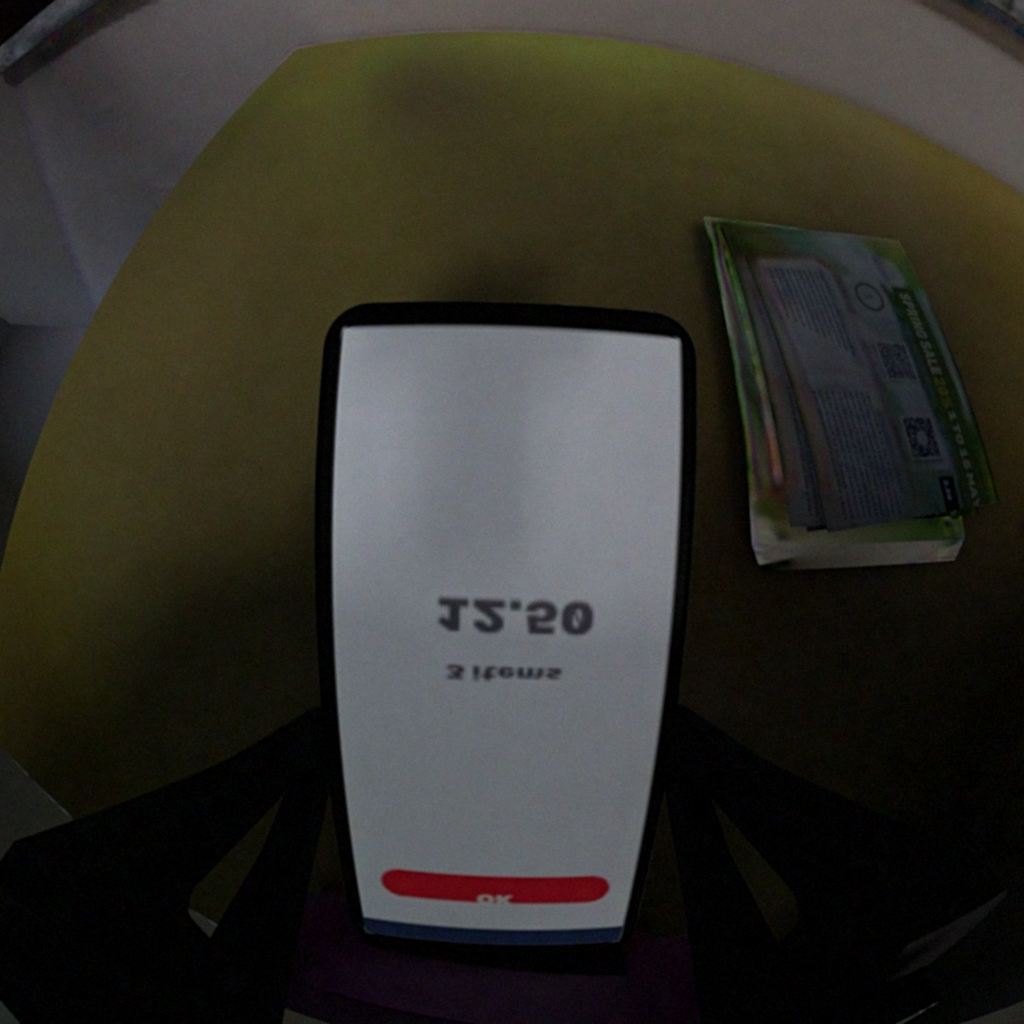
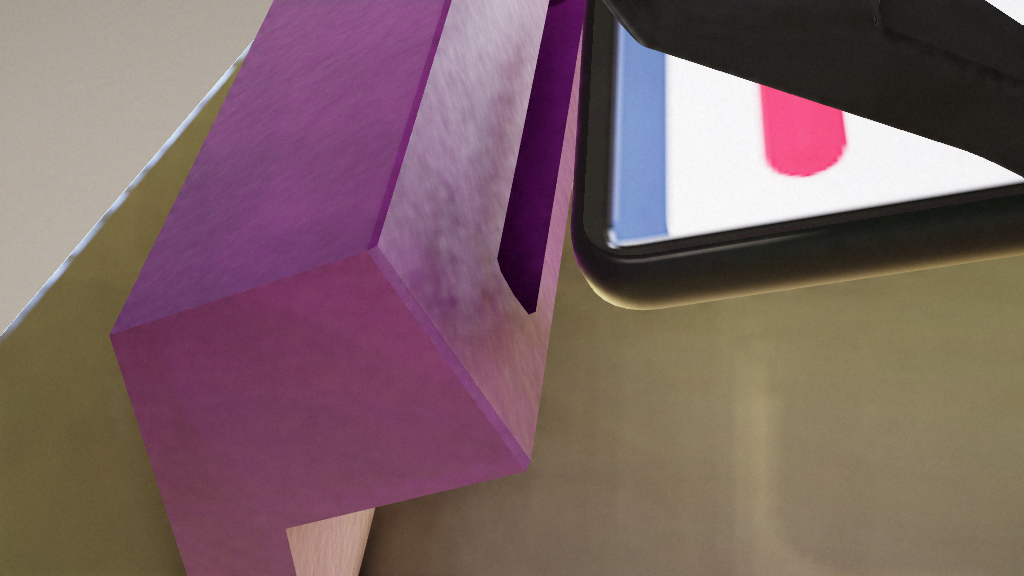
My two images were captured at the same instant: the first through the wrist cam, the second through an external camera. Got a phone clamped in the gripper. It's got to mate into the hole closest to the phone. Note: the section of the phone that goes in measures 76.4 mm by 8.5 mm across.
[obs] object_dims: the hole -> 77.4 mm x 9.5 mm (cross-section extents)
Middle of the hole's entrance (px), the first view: [492, 954]
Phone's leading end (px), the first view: [491, 946]
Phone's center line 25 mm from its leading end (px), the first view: [493, 887]
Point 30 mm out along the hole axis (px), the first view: [493, 900]
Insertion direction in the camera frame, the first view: [-0.04, 0.97, 0.22]
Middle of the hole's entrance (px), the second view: [550, 101]
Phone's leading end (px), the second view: [582, 90]
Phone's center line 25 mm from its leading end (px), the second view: [772, 53]
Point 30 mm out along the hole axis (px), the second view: [764, 25]
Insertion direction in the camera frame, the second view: [-0.88, 0.26, 0.39]
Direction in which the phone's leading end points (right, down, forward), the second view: [-0.95, 0.15, 0.27]
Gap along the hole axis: 0.005 m
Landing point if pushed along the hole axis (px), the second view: [550, 101]
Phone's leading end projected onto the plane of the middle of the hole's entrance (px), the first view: [491, 953]
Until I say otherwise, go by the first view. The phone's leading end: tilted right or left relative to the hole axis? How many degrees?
0°
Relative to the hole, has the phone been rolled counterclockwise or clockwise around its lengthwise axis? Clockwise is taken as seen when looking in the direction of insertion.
Counterclockwise
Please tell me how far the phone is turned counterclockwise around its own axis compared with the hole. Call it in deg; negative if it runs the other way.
6
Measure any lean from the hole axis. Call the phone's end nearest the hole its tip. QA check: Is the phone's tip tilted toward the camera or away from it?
The tip is tilted 10° toward the camera.
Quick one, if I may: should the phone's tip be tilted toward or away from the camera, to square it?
Away
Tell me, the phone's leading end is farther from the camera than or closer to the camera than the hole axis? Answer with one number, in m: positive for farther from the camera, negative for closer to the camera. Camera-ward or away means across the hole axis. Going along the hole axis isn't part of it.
0.000
